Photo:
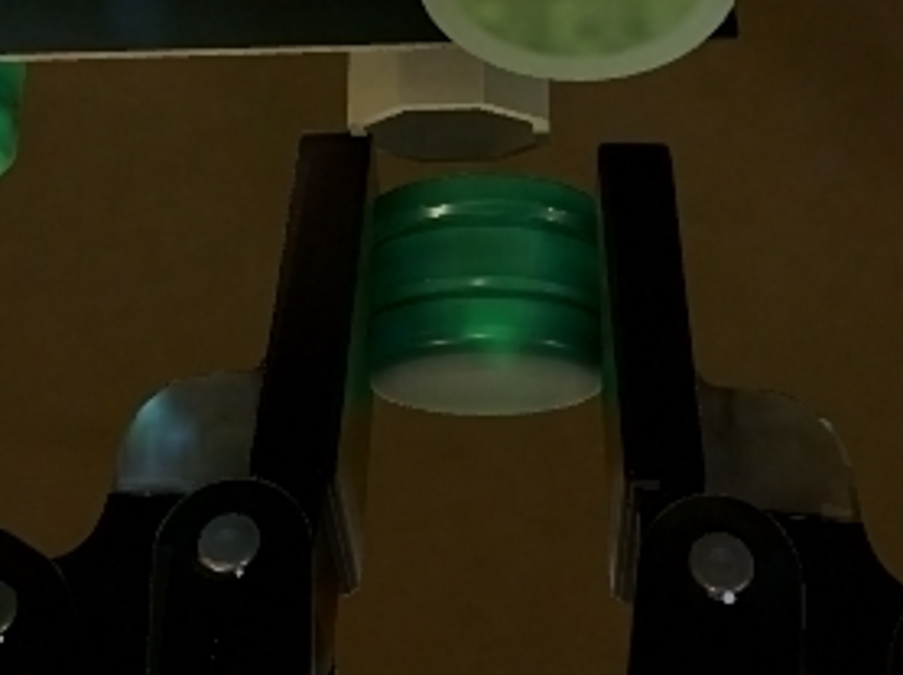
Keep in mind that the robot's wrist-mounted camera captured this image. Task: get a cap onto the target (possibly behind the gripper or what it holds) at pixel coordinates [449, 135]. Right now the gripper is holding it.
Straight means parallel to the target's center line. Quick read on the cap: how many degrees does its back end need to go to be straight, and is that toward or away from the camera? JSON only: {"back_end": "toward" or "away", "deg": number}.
{"back_end": "away", "deg": 7}
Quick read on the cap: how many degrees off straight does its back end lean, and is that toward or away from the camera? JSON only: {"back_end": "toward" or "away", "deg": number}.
{"back_end": "toward", "deg": 7}
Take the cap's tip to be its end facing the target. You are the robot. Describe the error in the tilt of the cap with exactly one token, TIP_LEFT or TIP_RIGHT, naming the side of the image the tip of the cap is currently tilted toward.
TIP_RIGHT
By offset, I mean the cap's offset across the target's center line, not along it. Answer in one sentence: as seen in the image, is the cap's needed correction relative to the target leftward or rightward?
Its needed correction is leftward.
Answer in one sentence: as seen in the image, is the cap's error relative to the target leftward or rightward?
Its error is rightward.
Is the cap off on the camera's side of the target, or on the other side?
the other side
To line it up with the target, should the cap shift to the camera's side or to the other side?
the camera's side
